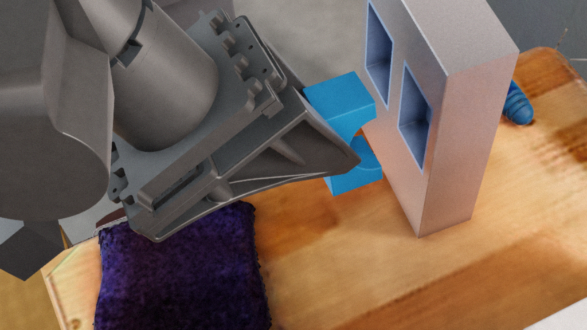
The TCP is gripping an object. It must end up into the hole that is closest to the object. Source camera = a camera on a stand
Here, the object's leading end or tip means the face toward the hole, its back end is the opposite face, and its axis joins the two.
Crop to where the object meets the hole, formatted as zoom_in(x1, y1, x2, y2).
zoom_in(270, 20, 490, 240)
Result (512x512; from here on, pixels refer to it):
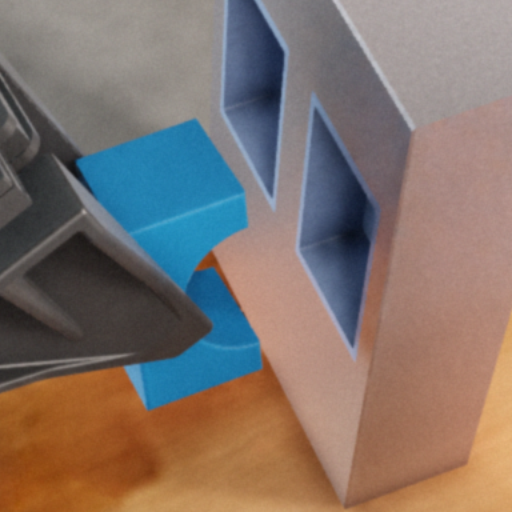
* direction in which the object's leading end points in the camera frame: [0.93, -0.33, 0.14]
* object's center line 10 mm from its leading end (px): (191, 260)
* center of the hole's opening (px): (334, 231)
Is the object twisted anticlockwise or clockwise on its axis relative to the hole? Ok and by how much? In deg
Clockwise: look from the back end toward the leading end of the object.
14° anticlockwise
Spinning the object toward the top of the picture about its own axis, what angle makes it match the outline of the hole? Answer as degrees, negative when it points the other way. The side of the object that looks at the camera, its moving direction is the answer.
-14
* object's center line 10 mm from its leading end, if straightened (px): (191, 259)
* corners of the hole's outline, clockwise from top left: (314, 104), (375, 211), (353, 349), (298, 249)
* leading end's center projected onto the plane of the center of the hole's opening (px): (339, 208)
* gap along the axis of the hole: 28.5 mm
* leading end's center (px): (230, 246)
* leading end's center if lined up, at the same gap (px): (227, 269)
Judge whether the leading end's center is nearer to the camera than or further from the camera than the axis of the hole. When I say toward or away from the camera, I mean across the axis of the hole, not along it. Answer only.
nearer
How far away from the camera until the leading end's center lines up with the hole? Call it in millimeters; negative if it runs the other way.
9.6
